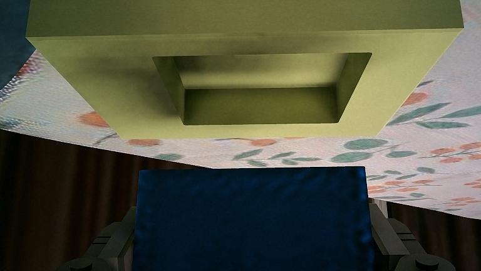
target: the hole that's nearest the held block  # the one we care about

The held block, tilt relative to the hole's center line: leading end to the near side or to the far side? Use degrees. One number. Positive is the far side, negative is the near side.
5
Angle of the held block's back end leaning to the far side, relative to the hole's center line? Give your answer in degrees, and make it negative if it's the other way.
-5
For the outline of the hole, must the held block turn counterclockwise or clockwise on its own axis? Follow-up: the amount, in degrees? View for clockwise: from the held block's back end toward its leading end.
0 degrees
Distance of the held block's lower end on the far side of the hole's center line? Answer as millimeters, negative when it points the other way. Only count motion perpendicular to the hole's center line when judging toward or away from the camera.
3.0
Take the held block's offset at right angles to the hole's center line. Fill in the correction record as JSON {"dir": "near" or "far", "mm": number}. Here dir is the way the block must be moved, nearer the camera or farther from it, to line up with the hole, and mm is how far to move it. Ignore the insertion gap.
{"dir": "near", "mm": 3.0}
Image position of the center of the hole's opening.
(260, 95)
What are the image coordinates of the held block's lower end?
(252, 197)
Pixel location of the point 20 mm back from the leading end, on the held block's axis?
(253, 258)
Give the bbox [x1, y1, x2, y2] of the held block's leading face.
[138, 165, 365, 219]
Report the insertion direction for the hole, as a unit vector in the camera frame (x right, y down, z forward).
[0.00, -0.96, 0.29]
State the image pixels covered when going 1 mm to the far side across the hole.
1.1
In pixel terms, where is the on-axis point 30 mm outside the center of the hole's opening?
(262, 179)
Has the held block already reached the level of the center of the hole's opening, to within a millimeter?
no
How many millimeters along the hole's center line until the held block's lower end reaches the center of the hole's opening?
35.8 mm
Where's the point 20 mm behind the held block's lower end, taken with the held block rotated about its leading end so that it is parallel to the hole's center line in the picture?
(253, 258)
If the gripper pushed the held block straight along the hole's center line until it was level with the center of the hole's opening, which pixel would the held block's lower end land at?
(251, 98)
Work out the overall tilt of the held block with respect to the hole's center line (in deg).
5 degrees
